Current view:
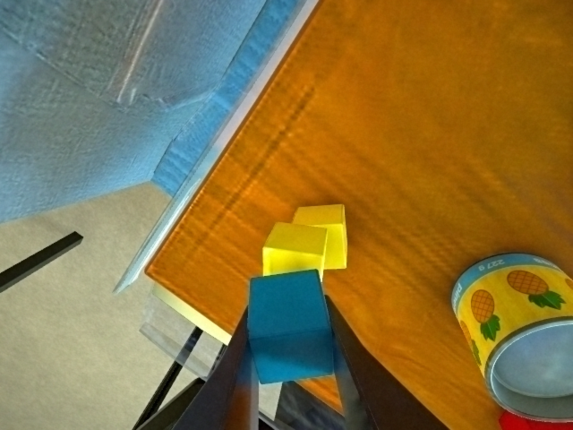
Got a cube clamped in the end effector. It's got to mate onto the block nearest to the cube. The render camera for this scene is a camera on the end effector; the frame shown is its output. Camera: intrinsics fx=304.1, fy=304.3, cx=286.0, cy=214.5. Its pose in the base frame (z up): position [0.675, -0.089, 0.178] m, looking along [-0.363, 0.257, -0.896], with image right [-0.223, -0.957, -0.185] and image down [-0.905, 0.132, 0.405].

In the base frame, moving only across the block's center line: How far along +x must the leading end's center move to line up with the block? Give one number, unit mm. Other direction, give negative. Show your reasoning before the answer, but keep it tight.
Move right ≈ -0.7 mm, along [-0.43, -0.90, 0.00]
Move farther from the camera ≈ 0.4 mm, along [-0.90, 0.43, 0.00]
x: -0.7 × -0.43 + 0.4 × -0.9 = -0.1 mm
So: -0.1

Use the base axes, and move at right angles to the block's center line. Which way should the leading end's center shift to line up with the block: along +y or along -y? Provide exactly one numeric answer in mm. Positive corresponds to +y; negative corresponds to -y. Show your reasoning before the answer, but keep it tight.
Move right ≈ -0.7 mm, along [-0.43, -0.90, 0.00]
Move farther from the camera ≈ 0.4 mm, along [-0.90, 0.43, 0.00]
y: -0.7 × -0.9 + 0.4 × 0.43 = 0.8 mm
So: 0.8

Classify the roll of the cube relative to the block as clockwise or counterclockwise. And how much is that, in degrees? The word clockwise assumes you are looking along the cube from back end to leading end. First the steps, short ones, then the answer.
Across its leading end, its midline runs from (255,301) to (320,292)
Matched to the block, that would run from (255,298) to (320,295)
So it's rolled about 8° counterclockwise
So: Counterclockwise, 8°

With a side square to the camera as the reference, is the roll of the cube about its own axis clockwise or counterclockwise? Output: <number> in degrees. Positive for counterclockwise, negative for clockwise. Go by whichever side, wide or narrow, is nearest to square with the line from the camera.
3

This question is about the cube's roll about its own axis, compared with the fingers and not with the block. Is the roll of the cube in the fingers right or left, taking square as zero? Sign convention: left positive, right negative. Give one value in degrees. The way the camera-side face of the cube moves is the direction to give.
1

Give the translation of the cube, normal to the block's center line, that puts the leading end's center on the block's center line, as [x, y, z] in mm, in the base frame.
[0.0, 0.7, 0.0]

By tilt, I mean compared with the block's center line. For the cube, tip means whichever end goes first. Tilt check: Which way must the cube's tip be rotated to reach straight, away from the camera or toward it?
The tip must be rotated 5° away from the camera.

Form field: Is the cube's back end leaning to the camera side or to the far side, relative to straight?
The back end leans 5° to the far side.

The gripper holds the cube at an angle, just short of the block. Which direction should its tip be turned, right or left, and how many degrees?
Right, 16 degrees

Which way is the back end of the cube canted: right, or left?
It's canted right.

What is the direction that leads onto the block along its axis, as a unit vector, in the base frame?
[0.00, 0.00, -1.00]

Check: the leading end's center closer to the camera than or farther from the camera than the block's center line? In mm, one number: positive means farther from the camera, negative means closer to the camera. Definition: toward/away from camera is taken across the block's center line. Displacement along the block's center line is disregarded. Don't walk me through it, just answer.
-0.4

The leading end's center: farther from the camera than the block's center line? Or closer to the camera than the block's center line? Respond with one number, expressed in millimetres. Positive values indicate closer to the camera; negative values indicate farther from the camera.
0.4

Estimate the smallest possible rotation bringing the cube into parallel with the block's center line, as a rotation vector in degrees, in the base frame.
[-12, 11, 0]
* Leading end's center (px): (287,296)
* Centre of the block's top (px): (291,278)
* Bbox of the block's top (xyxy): [262, 247, 324, 308]
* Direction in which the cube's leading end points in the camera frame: [-0.07, -0.53, 0.84]
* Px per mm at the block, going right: 2.1
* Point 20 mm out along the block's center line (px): (283,306)

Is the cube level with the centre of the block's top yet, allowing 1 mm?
No
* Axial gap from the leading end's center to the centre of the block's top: 13.8 mm
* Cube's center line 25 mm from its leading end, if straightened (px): (275,341)
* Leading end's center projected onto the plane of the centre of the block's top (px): (293,278)
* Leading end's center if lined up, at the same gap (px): (286,297)
